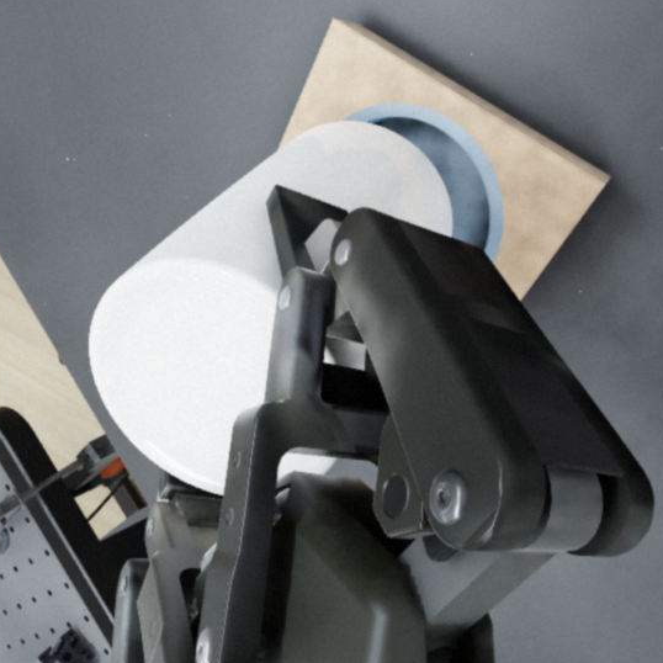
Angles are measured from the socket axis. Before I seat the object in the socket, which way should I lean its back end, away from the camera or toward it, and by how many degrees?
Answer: Away from the camera, by 7 degrees.
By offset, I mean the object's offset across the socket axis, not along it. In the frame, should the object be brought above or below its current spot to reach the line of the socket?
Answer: Below
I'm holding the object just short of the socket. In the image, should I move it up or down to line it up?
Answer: down
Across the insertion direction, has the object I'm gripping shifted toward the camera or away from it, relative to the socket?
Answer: It has shifted away from the camera.
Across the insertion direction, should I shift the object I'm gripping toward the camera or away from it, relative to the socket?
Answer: I should shift it toward the camera.
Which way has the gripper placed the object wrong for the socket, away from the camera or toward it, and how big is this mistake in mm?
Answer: Away from the camera, 10 mm.
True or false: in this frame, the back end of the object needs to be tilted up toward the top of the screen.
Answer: True
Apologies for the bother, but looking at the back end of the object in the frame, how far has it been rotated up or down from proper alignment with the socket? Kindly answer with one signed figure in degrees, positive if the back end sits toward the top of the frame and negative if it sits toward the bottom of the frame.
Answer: -12°
